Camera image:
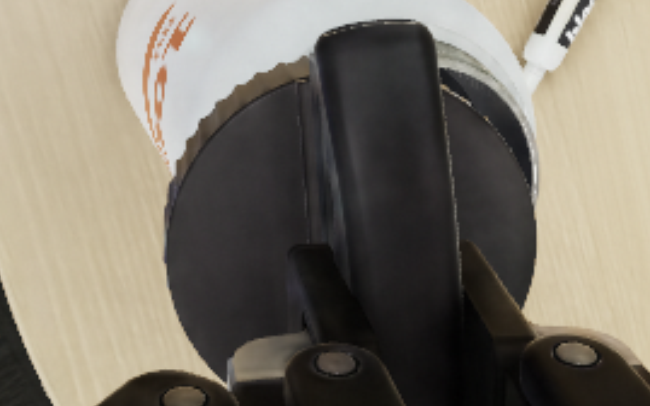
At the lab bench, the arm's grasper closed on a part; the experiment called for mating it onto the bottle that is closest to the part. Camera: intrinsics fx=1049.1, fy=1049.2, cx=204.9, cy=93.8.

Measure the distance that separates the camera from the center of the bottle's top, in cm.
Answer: 23.5 cm
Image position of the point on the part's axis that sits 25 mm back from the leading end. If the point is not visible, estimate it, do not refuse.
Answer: [356, 260]
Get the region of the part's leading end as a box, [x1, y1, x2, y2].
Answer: [164, 51, 501, 375]
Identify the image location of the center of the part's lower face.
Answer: [333, 218]
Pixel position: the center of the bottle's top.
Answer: [418, 188]
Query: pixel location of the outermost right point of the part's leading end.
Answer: [501, 216]
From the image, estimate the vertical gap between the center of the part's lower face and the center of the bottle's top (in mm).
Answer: 15.9
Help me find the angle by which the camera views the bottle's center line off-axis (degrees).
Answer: 26
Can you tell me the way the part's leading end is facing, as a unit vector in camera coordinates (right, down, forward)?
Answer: [-0.04, -0.18, 0.98]
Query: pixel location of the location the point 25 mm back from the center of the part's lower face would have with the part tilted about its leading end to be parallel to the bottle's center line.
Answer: [375, 259]
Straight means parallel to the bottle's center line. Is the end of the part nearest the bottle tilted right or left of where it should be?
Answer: right
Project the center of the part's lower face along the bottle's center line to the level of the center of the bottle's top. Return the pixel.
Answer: [311, 197]
